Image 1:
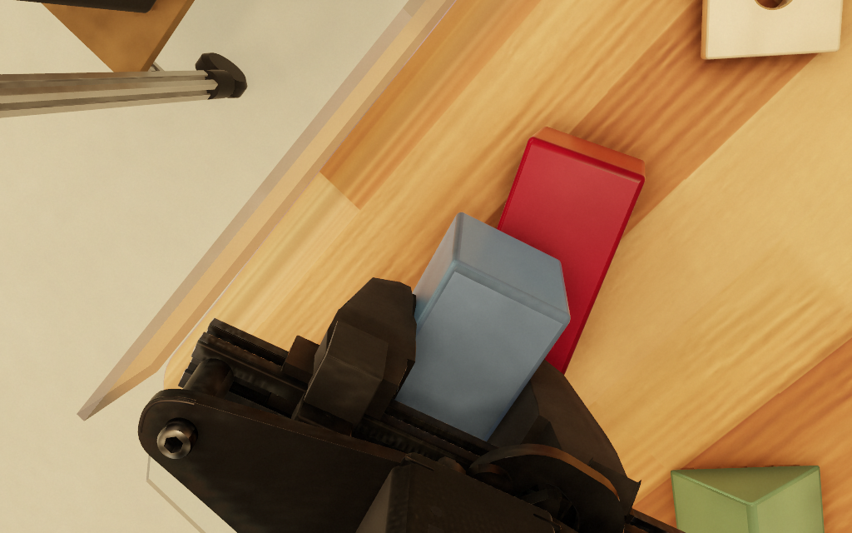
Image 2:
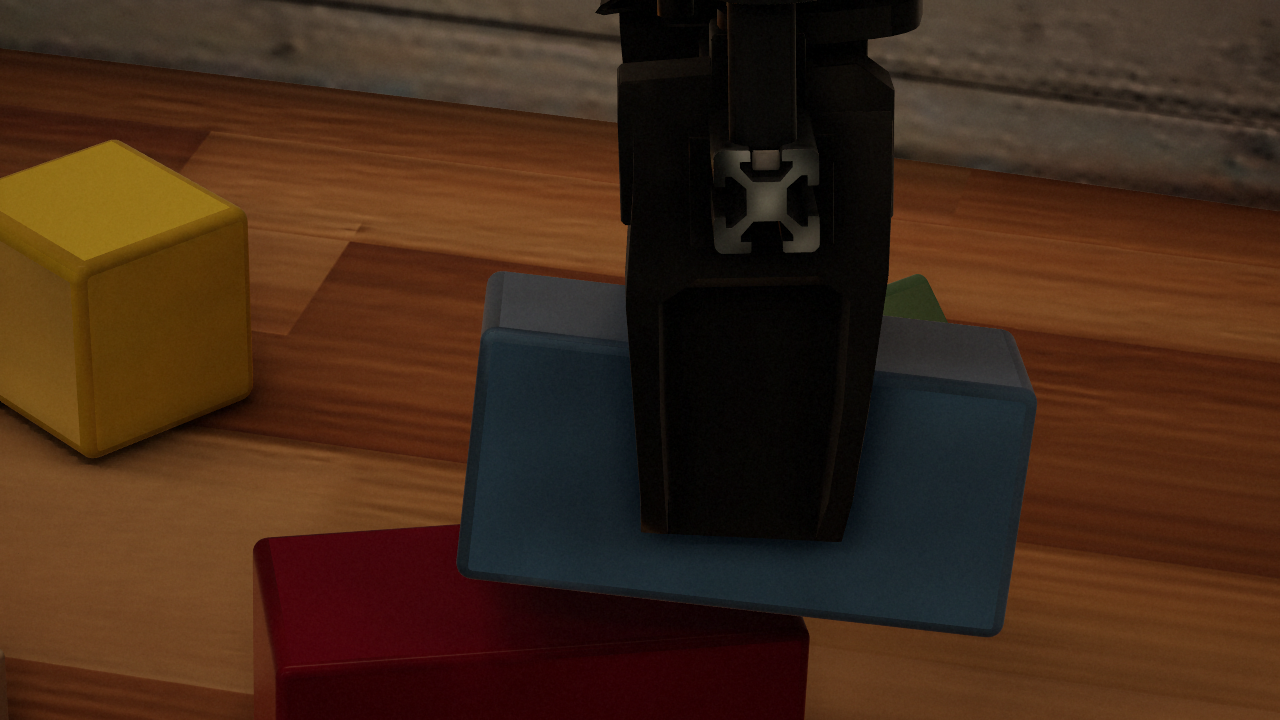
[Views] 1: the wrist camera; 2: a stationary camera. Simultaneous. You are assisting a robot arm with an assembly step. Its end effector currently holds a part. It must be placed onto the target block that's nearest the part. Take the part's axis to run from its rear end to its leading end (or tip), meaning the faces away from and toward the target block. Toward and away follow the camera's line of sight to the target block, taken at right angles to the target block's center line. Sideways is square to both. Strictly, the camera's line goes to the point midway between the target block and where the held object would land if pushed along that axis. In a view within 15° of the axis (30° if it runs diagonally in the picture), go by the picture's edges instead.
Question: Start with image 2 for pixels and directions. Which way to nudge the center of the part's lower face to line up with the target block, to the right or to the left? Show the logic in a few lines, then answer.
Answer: Leading end at (725, 572), target block at (527, 581)
Gap along the axis ≈ 8.8 mm
Pushed straight on, it lands at (723, 640)
Its miss has a component of 197.4 px to the right
Scale that way ≈ 8.86 px/mm
Offset = 197.4 / 8.86 = 22.3 mm
Final answer: left
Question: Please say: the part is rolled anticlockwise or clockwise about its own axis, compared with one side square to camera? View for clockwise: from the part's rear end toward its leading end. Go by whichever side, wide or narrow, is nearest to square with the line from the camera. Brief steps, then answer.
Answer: Across its leading end, its midline runs from (458, 542) to (991, 603)
Square to the camera, that would run from (459, 537) to (992, 608)
So it's rolled about 4° anticlockwise
Final answer: anticlockwise
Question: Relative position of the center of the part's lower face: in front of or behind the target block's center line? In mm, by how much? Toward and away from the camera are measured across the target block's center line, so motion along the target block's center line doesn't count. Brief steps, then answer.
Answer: Image 2: leading end at (725, 572), target block at (527, 581)
Image 1: leading end at (452, 330), target block at (543, 271)
Let g be the gap along the axis, d the offset away from image 2's camera, and s the offset to the right in image 2
s ≈ 22.3 mm
In image 2 it looks 1.1 mm out along the axis: 0.85 g + 0.53 d - 0.01 s = 1.1
In image 1 it looks -14.7 mm across the axis (right is positive): 0.99 d - 0.14 s = -14.7
Solving: g = 8.8 mm, d = -11.7 mm
Final answer: 11.7 mm in front
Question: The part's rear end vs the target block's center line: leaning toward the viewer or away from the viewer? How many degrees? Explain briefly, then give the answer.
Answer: Leading end at (725, 572)
10 mm back along its center line: (737, 486)
If it were straight, that would be at (728, 495)
The difference has a component of 11.1 px away from the viewer
At about 4.63 px/mm, that's 11.1 / 4.63 = 2.4 mm
Its rear end leans asin(2.4 / 10) = 14° that way, so its leading end points toward the viewer
Final answer: 14° away
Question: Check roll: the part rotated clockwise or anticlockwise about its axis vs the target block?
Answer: clockwise
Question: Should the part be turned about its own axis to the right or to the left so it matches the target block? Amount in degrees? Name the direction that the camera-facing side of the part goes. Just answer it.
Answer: 11° right
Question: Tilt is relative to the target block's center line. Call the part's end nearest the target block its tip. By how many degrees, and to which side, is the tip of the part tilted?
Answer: 6° to the left
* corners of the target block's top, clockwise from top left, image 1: (528, 135), (648, 177), (556, 397), (450, 354)
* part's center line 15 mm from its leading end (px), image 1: (449, 363)
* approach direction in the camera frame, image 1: [0.25, -0.25, 0.94]
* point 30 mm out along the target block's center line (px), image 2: (528, 350)
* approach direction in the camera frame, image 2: [-0.02, 0.88, 0.48]
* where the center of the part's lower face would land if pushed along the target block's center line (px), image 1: (460, 319)
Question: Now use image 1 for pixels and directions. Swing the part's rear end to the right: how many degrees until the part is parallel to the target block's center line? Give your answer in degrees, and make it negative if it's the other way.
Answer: -14
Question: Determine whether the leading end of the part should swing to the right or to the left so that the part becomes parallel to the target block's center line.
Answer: right
